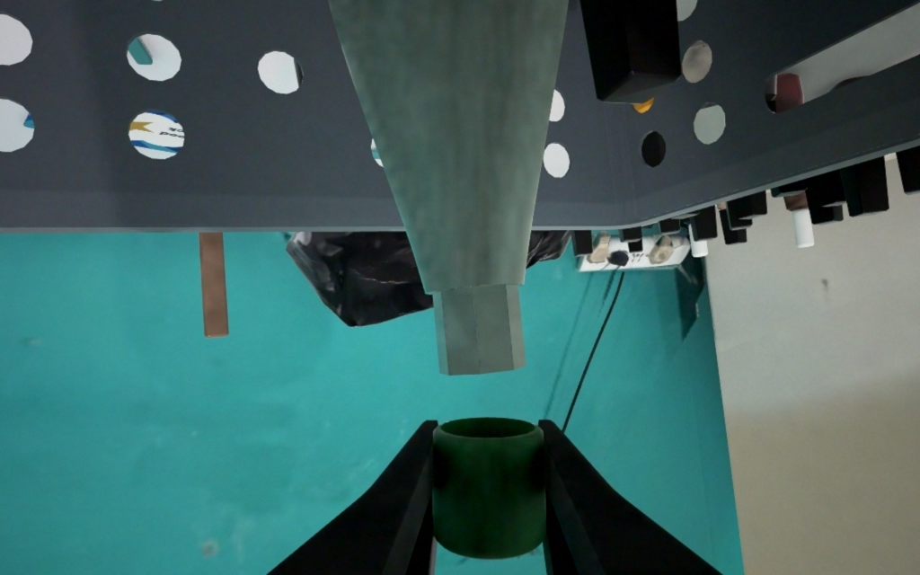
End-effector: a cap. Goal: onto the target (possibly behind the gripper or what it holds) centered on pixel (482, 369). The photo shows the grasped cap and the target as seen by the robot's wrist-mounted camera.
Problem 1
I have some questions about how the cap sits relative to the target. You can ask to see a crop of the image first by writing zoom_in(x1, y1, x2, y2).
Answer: zoom_in(380, 285, 670, 575)
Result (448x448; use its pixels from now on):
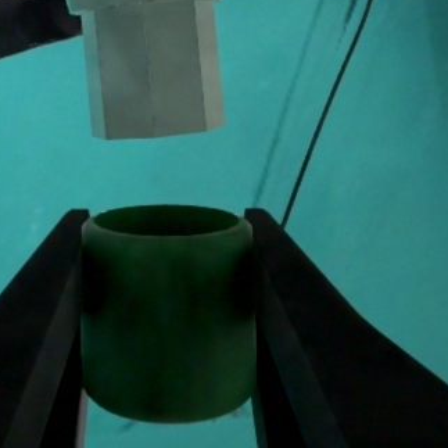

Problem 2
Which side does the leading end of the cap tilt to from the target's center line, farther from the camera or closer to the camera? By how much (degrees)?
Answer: 1° closer

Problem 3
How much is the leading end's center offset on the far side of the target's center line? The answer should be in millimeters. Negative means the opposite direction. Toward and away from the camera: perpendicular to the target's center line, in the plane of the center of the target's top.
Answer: -0.6

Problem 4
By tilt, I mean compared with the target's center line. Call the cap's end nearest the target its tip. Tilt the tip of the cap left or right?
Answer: Left

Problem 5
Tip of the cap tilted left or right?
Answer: Right

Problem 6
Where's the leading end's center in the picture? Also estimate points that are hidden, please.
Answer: (166, 218)

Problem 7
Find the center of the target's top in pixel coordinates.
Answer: (158, 130)

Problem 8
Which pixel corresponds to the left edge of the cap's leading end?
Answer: (80, 219)

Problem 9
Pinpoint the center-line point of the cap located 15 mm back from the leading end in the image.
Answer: (167, 334)

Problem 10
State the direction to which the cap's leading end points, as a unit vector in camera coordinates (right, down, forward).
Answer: [-0.01, -1.00, 0.06]

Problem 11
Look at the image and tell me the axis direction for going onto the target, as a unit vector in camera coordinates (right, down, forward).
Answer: [-0.09, -0.99, 0.07]

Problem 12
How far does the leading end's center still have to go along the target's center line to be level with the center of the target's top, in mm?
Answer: 11.5 mm

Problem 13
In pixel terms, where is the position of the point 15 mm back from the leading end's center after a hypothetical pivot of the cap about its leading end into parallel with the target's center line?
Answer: (176, 334)

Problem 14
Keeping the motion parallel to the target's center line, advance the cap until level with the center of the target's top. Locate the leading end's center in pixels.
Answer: (157, 131)

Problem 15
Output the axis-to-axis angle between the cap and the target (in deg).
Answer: 5
